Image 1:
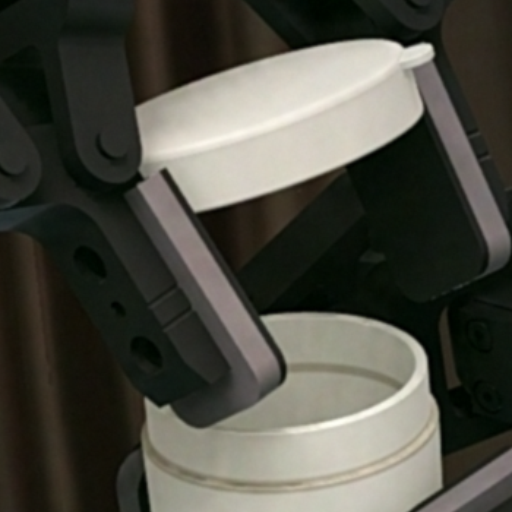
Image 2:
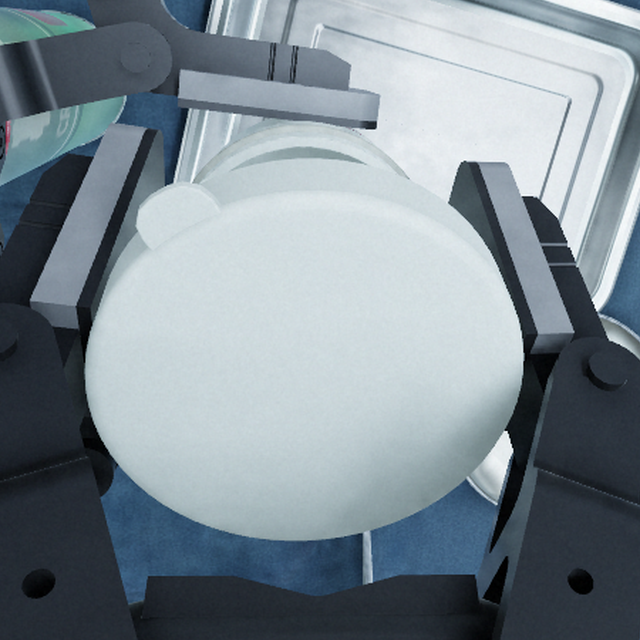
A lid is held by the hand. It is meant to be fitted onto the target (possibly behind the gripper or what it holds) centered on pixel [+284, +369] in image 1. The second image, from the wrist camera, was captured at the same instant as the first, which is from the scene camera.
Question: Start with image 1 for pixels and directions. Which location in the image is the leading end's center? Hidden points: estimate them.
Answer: [260, 159]
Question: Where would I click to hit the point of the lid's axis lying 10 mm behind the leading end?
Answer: [241, 99]
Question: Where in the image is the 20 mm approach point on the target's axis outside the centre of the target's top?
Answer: [273, 254]
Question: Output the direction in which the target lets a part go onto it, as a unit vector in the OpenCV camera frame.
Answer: [0.09, 0.91, 0.41]
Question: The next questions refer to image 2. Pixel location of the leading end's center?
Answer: [311, 342]
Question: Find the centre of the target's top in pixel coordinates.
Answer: [305, 268]
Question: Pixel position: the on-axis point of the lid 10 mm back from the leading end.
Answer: [313, 390]
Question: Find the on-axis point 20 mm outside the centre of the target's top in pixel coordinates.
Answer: [307, 302]
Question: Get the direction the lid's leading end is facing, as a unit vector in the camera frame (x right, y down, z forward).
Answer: [-0.15, -0.50, 0.85]
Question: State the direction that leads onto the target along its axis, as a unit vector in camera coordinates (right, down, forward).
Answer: [-0.16, -0.25, 0.95]
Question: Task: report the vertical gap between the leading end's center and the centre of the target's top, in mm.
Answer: 36
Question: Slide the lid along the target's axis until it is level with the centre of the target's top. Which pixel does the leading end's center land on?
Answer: [306, 271]
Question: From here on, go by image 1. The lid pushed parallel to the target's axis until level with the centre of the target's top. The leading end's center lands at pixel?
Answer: [281, 369]
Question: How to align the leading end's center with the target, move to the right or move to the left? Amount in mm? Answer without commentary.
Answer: 1 mm right
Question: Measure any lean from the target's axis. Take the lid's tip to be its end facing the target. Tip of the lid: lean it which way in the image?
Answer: Left
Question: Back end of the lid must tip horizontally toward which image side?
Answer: Right
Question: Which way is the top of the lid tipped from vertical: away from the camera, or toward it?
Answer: away
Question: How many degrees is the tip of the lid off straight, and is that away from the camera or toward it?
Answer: 10°, toward the camera
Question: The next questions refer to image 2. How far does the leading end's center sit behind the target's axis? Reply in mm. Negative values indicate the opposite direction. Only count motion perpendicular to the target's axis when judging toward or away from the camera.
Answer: +1
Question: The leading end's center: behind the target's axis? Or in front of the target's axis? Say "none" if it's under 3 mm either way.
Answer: none
